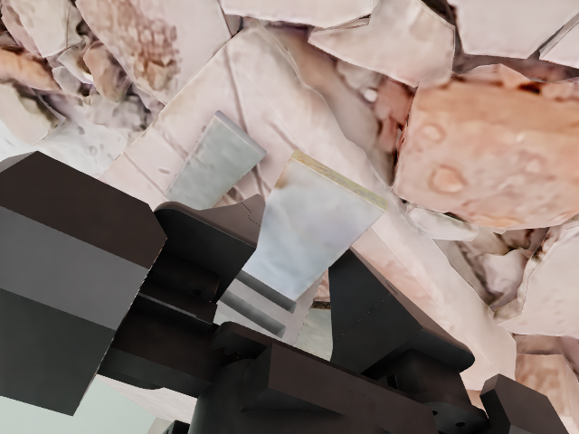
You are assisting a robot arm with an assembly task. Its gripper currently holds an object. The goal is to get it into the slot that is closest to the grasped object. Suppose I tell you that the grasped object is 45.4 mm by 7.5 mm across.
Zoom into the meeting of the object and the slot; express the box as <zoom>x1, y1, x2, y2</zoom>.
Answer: <zoom>230, 120, 450, 340</zoom>
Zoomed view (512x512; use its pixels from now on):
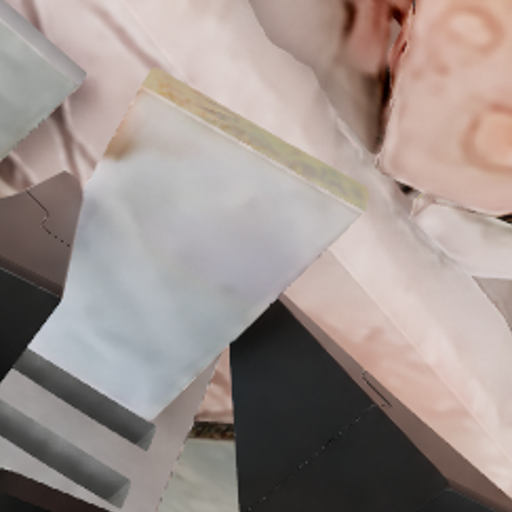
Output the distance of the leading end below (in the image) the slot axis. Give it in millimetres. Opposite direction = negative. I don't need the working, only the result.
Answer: -2.2
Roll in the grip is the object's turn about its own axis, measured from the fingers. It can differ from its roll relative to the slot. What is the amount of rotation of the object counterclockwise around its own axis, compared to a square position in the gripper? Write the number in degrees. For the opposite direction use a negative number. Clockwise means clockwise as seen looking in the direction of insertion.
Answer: -11
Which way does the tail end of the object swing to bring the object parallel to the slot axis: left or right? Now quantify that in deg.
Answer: Right, 1°
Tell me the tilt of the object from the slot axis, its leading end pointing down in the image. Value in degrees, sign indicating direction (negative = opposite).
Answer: -2
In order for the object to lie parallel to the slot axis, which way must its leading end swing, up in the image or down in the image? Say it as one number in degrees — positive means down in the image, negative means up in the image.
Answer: 2
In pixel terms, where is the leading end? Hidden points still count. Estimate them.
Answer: [82, 368]
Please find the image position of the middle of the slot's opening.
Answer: [82, 395]
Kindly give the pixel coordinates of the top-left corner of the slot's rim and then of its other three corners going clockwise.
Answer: [19, 339], [158, 427], [146, 452], [3, 363]
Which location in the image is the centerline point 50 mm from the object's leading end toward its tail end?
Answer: [150, 278]
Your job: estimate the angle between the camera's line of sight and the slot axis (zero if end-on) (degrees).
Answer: 29°
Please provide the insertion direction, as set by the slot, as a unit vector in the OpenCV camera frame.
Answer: [-0.37, 0.56, 0.74]
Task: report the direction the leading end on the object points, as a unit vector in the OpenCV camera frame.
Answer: [-0.35, 0.54, 0.77]
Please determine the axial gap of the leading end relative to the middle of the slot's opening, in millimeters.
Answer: 11.9 mm
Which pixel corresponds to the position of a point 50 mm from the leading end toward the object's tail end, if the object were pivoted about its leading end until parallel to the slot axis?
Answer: [154, 273]
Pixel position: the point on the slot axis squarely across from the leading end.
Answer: [96, 378]
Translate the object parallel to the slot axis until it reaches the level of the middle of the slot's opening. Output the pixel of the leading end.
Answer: [68, 386]
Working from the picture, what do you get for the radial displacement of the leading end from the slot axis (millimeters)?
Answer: 4.5 mm
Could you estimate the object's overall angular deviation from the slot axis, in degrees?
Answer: 2°
